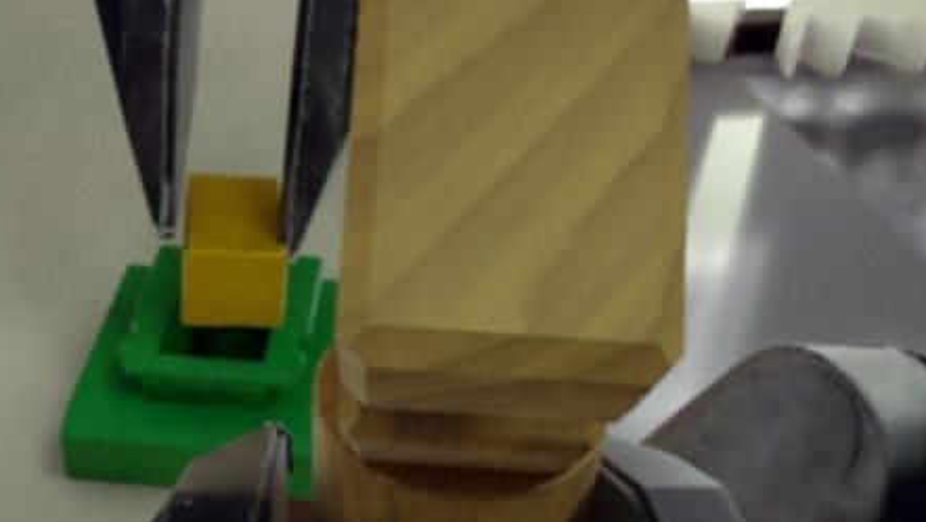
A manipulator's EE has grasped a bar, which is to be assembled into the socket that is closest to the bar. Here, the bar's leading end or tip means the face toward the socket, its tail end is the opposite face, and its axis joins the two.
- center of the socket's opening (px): (224, 306)
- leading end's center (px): (231, 284)
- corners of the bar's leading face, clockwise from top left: (185, 242), (275, 246), (282, 330), (181, 327)
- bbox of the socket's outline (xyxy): [154, 256, 287, 363]
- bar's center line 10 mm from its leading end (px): (234, 233)
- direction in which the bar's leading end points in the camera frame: [-0.12, 0.82, 0.55]
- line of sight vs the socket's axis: 53°
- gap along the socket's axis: 3.8 mm
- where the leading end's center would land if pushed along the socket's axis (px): (232, 302)
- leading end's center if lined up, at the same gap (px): (224, 288)

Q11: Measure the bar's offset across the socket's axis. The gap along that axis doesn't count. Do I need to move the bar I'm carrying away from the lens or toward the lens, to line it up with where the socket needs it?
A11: I need to move it toward the lens.

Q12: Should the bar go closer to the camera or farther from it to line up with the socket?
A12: Closer

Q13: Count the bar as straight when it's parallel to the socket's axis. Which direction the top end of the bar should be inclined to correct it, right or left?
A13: It should be inclined to the left.

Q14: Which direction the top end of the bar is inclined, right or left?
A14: It is inclined to the right.

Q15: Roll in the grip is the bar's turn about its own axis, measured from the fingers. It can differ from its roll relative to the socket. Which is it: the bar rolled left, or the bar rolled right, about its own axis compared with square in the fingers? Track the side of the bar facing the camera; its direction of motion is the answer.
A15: right

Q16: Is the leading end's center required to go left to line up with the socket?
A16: yes

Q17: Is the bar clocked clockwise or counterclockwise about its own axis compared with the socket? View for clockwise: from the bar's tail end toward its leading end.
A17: counterclockwise

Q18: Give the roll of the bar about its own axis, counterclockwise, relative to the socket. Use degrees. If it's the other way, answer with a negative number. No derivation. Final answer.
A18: 10

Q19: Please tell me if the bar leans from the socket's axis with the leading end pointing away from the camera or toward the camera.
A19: toward

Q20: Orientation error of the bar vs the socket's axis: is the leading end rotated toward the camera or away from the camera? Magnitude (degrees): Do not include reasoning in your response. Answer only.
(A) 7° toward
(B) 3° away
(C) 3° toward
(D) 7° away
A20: C
